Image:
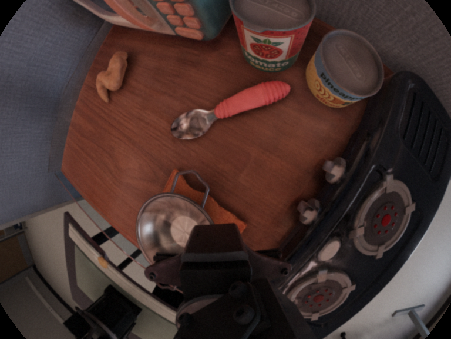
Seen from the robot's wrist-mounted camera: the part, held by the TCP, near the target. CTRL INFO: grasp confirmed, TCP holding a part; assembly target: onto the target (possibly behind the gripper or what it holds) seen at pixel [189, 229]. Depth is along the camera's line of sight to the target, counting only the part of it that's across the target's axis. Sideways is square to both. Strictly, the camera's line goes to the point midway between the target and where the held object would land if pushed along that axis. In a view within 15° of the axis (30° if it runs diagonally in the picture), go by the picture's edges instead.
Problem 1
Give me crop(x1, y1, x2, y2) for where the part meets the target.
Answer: crop(120, 130, 290, 300)
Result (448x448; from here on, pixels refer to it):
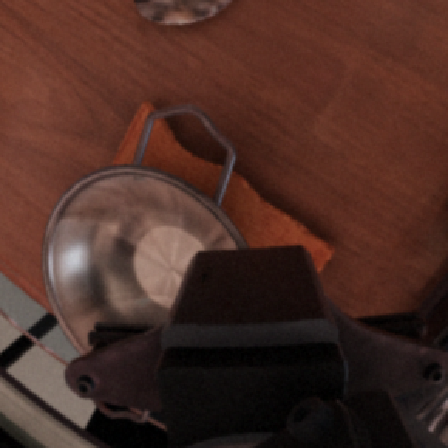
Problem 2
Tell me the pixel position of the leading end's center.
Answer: [173, 269]
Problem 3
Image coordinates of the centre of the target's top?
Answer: [183, 262]
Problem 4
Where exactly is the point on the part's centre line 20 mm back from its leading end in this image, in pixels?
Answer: [152, 284]
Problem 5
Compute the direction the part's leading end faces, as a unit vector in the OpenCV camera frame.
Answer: [0.23, 0.00, 0.97]
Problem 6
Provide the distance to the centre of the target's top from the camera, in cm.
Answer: 22.1 cm
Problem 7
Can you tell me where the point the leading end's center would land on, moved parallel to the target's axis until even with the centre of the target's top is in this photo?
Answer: [180, 260]
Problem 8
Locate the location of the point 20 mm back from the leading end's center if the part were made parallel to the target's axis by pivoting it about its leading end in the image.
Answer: [154, 290]
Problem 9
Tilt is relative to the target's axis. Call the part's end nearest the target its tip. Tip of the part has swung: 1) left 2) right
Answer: 2
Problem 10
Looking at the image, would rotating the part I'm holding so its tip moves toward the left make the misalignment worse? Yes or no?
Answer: No
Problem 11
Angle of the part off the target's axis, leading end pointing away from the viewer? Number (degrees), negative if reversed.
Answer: 4.9
